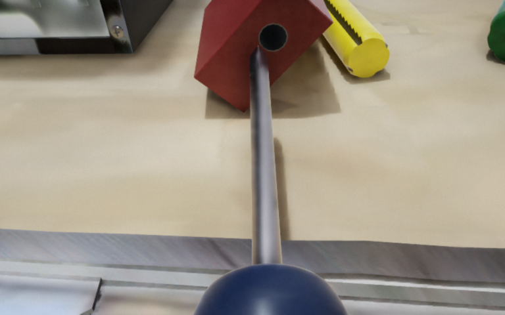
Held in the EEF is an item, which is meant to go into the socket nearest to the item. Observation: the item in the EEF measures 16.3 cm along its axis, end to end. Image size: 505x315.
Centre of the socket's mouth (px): (273,37)
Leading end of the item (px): (258,47)
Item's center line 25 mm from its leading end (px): (260,101)
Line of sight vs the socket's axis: 24 deg
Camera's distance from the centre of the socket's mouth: 13.2 cm
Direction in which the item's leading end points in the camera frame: [-0.01, -0.68, 0.74]
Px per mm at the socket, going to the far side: 3.3
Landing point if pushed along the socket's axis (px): (256,31)
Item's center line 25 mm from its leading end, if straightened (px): (262,95)
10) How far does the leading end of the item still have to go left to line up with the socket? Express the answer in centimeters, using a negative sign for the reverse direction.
-0.4
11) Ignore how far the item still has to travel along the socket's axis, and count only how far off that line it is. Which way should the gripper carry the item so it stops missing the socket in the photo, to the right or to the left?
It should carry it to the right.
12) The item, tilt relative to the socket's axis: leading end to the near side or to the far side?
Near side
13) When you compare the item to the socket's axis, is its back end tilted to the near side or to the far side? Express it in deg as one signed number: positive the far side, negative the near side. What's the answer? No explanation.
+4
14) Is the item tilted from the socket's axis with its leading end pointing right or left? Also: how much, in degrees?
Right, 2 deg
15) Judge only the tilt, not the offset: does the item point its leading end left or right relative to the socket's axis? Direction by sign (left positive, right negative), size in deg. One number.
-2
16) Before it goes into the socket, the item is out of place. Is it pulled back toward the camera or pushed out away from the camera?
Pulled back
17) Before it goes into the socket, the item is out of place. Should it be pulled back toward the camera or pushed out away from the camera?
Pushed out
